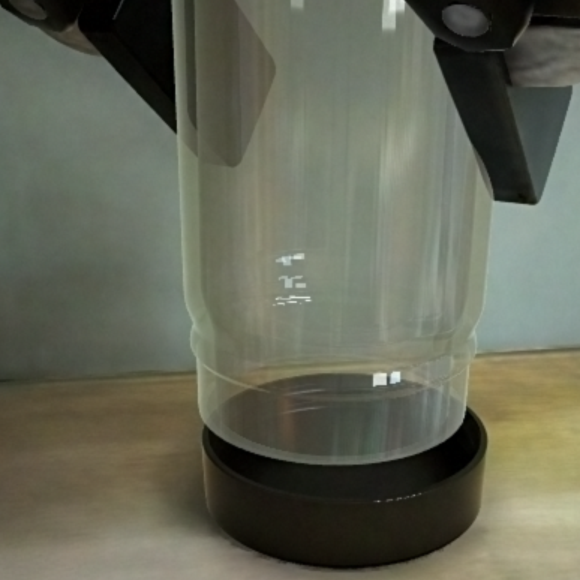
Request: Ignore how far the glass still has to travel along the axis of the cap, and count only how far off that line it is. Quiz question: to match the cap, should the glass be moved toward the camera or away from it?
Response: Away from it

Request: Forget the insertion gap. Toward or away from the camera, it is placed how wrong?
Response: Too much toward the camera

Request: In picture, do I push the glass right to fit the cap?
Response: Yes

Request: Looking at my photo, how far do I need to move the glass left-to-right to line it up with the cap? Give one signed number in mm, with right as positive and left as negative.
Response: +2.2 mm
